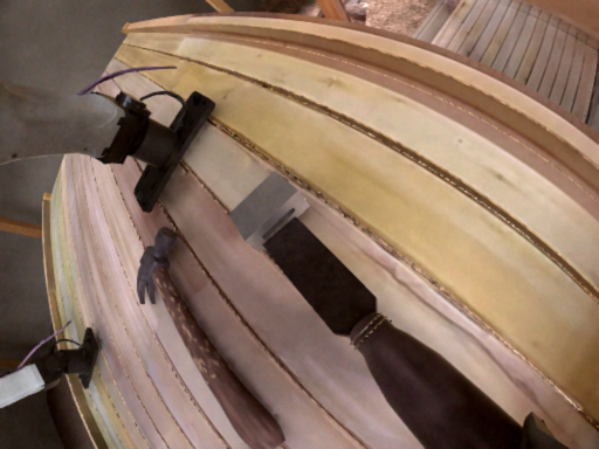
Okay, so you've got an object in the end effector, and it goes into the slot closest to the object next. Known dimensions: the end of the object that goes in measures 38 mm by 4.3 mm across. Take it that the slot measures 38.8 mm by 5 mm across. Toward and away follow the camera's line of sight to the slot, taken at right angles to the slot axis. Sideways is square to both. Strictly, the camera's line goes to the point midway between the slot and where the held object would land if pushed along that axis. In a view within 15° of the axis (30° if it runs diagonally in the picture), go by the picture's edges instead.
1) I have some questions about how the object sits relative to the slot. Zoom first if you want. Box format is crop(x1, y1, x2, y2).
crop(180, 200, 380, 400)
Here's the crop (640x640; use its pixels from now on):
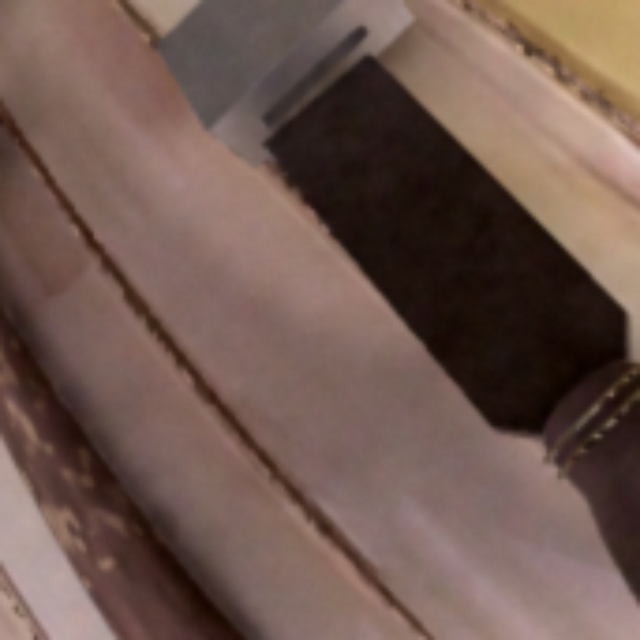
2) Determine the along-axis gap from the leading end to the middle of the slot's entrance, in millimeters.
4.1 mm
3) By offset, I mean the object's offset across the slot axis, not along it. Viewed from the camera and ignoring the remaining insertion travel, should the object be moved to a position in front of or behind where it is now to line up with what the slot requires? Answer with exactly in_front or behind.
in_front
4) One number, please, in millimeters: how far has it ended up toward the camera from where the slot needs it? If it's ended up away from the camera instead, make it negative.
-2.7 mm
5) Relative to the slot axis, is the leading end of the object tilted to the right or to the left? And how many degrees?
left, 1°
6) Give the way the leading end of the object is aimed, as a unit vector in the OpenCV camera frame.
[-0.49, -0.47, 0.73]
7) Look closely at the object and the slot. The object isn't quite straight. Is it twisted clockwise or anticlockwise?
clockwise
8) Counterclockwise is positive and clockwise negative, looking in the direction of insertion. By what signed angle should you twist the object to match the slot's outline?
+5°
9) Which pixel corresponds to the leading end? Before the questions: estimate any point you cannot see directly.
(315, 98)
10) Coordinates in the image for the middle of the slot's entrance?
(314, 76)
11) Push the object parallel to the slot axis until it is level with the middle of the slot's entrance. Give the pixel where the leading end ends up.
(309, 90)
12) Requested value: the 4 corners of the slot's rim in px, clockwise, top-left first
(257, 121), (361, 22), (371, 32), (267, 130)
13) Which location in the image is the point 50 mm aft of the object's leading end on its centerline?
(412, 206)
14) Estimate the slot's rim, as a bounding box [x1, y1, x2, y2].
[257, 22, 371, 130]
